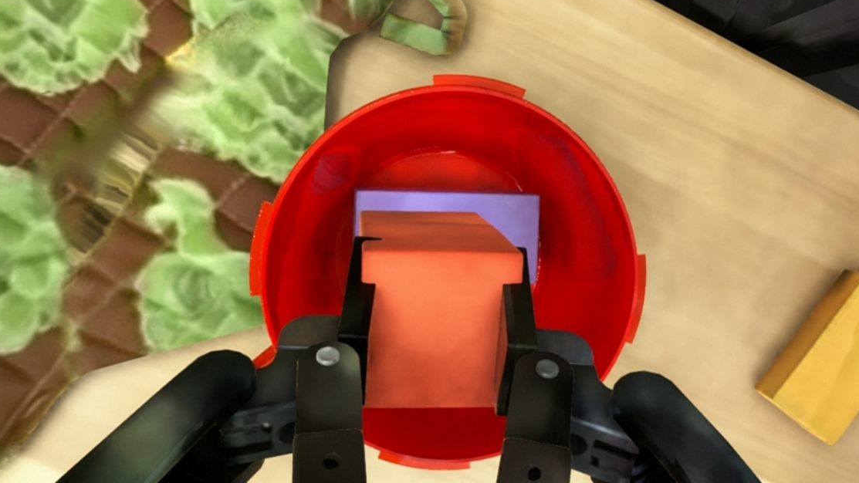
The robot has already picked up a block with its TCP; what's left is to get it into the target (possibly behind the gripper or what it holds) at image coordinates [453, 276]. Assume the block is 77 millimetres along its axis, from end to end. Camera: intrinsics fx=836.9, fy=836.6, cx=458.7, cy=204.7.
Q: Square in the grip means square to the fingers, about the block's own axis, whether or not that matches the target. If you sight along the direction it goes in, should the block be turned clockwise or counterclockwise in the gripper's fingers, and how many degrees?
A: Clockwise, 2 degrees
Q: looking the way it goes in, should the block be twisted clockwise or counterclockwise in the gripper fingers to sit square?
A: clockwise
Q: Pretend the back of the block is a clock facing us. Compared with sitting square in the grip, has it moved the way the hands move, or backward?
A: It has moved backward, 2°.
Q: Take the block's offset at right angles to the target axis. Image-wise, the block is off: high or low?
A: High
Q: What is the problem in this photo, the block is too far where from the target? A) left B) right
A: A
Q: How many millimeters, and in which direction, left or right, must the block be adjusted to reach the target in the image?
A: 14.8 mm, right
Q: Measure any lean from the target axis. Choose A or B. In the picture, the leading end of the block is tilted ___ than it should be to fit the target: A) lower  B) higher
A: B
